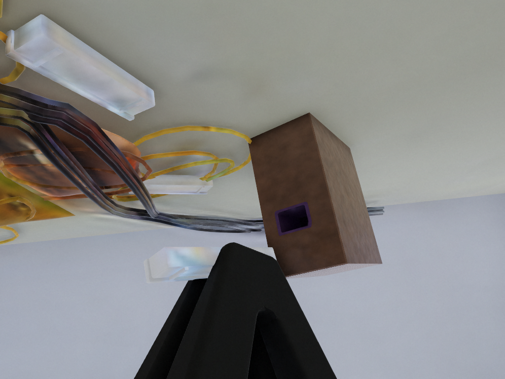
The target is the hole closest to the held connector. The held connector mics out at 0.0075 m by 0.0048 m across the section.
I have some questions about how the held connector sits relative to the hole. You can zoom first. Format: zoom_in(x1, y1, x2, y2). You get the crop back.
zoom_in(140, 180, 330, 370)
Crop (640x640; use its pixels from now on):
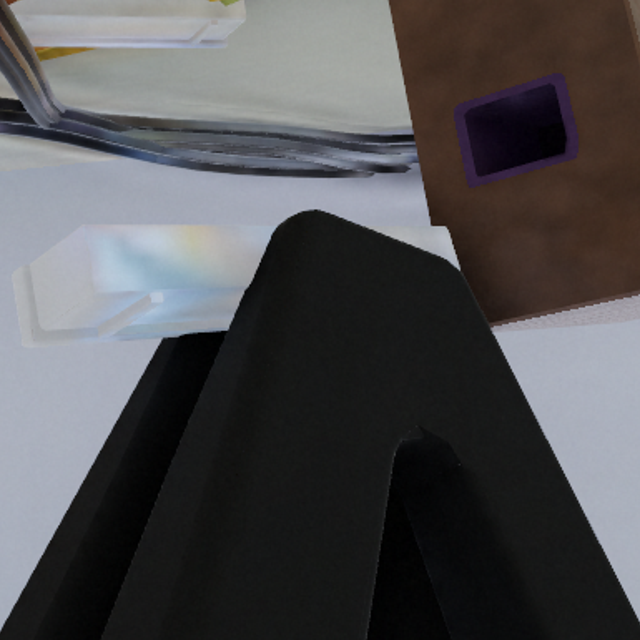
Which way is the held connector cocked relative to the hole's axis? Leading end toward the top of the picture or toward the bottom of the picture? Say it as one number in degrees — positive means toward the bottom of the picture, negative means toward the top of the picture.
-4
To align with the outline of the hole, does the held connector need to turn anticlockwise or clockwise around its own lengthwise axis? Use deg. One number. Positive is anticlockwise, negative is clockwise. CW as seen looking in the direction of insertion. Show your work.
Across its leading end, its midline runs from [418, 243] to [437, 304]
Matched to the hole, that would run from [422, 241] to [433, 305]
So it's rolled about 9° anticlockwise
=> -9
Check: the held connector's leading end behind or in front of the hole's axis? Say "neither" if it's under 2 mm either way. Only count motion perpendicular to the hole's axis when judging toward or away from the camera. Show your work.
Leading end at [427, 273], hole at [515, 130]
Gap along the axis ≈ 10.5 mm
Pushed straight in, it lands at [490, 274]
Its miss has a component of 8.7 px away from the viewer
Scale that way ≈ 10.97 px/mm
Offset = 8.7 / 10.97 = 0.8 mm
=> neither
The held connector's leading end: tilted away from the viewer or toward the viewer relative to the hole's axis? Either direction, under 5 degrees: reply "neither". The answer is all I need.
toward
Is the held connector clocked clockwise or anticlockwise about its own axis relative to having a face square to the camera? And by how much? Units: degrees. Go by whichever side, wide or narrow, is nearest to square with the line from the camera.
anticlockwise, 19 degrees
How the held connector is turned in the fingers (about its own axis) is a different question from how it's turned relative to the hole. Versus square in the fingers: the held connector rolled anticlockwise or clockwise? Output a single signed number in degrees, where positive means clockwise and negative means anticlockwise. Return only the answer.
1
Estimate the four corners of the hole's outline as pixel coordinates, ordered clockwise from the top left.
[463, 110], [554, 82], [569, 151], [476, 178]
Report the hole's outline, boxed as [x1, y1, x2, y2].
[463, 82, 569, 178]
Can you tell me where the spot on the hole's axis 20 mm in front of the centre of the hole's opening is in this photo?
[390, 100]
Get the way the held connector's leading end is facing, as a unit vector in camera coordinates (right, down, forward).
[0.71, 0.11, 0.70]
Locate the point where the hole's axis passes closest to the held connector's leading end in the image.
[455, 116]
